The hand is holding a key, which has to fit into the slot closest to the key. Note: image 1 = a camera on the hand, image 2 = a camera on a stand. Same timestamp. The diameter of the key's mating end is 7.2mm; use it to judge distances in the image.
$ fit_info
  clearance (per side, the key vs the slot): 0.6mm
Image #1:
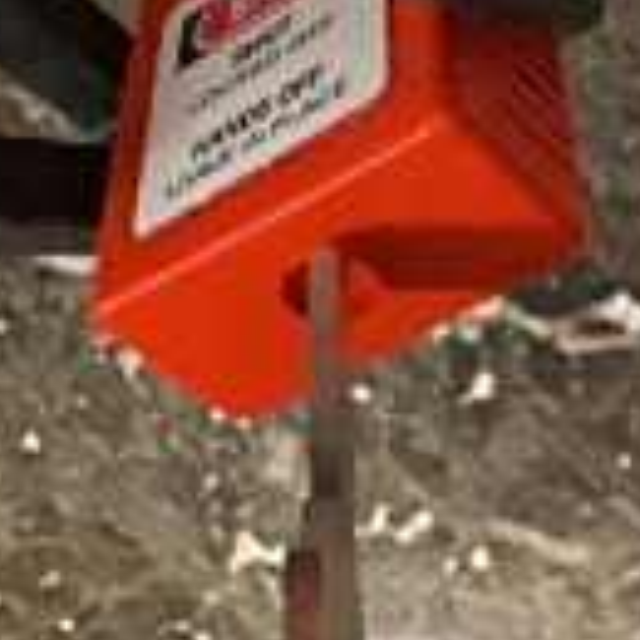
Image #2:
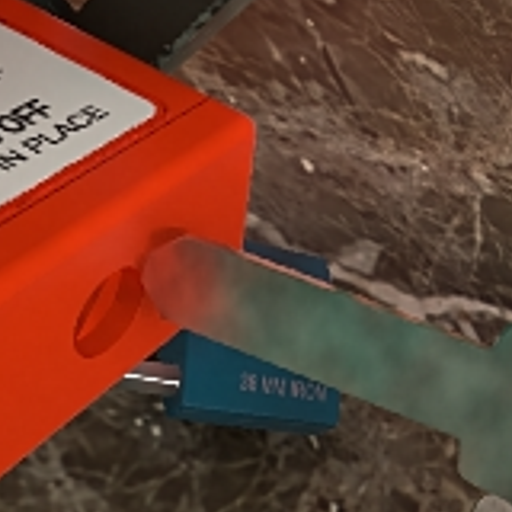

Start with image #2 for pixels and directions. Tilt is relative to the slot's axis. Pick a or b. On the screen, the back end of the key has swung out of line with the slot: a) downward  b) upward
b

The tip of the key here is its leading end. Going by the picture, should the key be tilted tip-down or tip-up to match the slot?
tip-up

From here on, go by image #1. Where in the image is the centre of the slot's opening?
(331, 291)

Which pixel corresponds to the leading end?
(329, 262)

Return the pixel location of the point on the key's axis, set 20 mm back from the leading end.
(331, 447)

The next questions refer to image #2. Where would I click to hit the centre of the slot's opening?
(109, 312)

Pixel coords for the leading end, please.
(149, 264)

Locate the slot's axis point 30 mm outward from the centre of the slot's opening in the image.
(424, 496)

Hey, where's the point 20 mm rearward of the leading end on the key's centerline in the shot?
(372, 351)

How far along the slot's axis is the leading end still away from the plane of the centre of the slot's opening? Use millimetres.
1 mm

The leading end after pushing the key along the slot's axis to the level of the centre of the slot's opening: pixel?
(136, 257)

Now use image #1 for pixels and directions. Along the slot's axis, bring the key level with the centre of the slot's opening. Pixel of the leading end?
(330, 250)
